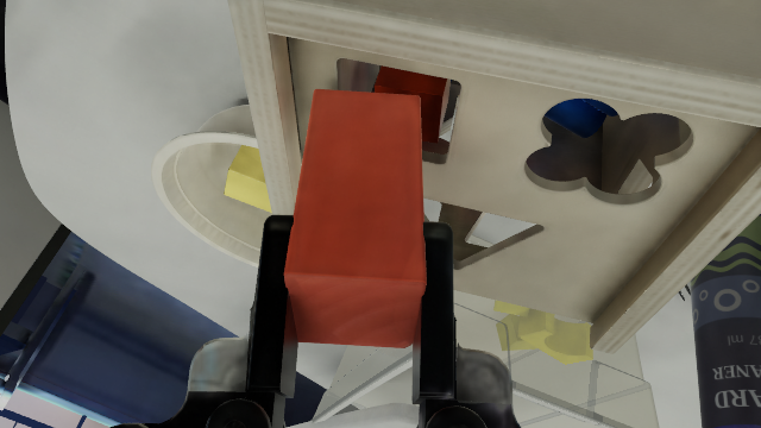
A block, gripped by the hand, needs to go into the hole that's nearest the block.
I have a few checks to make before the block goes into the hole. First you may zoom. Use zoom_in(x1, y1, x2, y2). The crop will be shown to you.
zoom_in(170, 0, 560, 390)
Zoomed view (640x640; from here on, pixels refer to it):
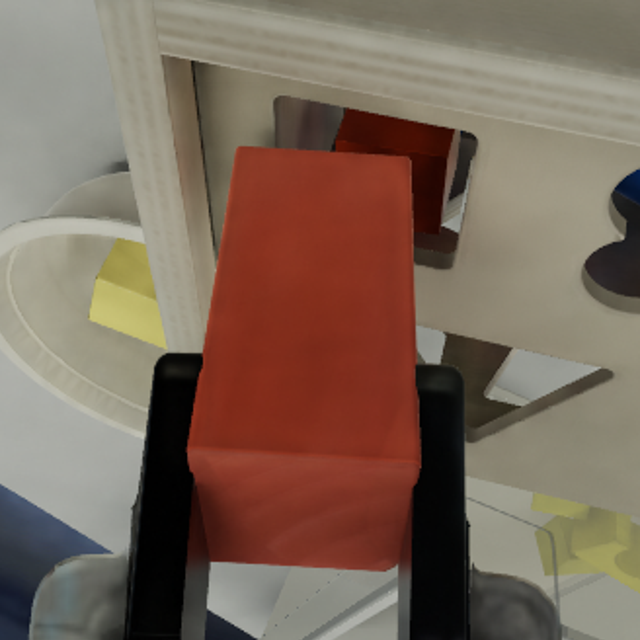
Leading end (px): [321, 215]
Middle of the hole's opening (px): [369, 189]
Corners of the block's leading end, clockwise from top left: [235, 142], [411, 153], [395, 278], [241, 269]
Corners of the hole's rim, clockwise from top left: [273, 93], [480, 133], [451, 272], [277, 235]
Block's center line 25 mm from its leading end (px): [313, 321]
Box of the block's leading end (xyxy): [235, 142, 411, 278]
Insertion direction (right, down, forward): [0.24, -0.79, 0.56]
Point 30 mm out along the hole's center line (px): [327, 319]
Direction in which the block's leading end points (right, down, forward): [0.03, -0.76, 0.64]
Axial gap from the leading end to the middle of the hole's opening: 8.4 mm
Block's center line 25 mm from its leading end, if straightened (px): [281, 326]
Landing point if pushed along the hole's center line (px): [333, 181]
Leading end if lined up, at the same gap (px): [358, 223]

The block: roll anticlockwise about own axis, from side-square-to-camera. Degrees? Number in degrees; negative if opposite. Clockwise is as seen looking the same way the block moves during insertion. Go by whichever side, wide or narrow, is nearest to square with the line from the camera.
1

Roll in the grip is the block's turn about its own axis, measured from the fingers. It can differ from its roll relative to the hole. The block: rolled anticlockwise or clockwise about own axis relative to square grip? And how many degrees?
1 degree clockwise

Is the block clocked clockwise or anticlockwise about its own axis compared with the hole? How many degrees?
0 degrees

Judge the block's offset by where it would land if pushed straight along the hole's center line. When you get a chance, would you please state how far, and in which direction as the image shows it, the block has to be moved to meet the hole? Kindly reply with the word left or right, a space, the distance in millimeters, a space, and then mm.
right 6.5 mm

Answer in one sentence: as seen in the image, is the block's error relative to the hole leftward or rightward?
Its error is leftward.

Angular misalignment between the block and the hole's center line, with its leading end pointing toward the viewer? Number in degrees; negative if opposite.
-8

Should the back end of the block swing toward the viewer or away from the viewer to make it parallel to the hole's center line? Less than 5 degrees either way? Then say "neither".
Away

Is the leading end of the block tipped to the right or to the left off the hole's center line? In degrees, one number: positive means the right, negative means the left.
-11

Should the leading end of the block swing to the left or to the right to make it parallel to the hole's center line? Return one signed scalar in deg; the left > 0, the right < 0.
-11
